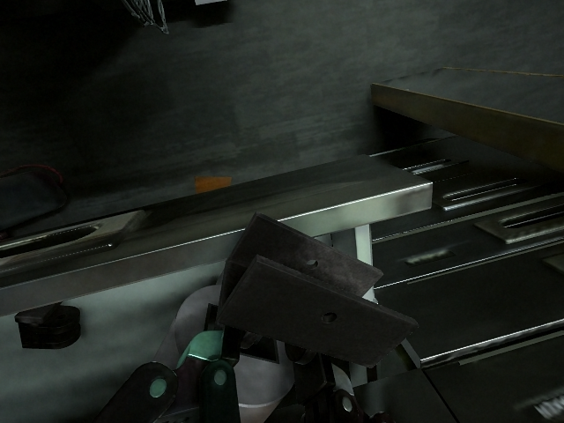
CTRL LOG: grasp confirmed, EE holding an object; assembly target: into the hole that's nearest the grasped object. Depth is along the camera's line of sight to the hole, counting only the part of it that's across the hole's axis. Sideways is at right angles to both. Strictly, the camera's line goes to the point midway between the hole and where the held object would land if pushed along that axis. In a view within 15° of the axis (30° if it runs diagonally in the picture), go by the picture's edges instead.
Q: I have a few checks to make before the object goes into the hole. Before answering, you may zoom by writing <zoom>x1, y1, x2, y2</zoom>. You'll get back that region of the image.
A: <zoom>130, 153, 400, 423</zoom>
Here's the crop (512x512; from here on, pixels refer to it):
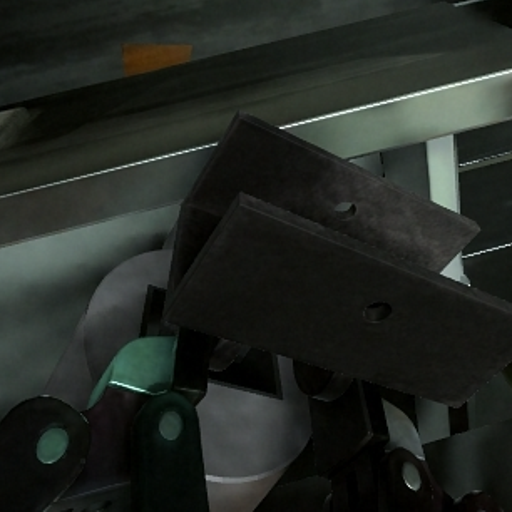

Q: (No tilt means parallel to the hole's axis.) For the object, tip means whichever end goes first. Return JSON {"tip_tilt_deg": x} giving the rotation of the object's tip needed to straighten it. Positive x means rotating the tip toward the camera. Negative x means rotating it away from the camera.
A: {"tip_tilt_deg": 3}

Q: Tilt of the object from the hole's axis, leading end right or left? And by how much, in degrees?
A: 2° left

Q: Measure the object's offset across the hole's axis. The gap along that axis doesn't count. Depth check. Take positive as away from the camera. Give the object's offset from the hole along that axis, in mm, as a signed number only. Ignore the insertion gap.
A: -17

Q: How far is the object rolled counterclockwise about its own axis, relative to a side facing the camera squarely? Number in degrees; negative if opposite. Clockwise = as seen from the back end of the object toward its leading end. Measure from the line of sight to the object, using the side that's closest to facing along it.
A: +36

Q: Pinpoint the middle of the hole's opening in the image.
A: (213,340)

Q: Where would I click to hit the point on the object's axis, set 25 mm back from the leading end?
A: (301,297)

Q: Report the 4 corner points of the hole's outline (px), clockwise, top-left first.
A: (153,288), (267,322), (277,395), (141,362)

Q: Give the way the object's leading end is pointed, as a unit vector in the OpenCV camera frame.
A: [-0.51, 0.79, 0.34]

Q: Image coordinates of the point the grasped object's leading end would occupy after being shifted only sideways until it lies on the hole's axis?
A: (241,297)

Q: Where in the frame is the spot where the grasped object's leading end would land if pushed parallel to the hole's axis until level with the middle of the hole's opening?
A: (219,405)

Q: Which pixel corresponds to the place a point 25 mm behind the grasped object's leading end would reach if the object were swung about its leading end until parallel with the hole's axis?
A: (300,291)
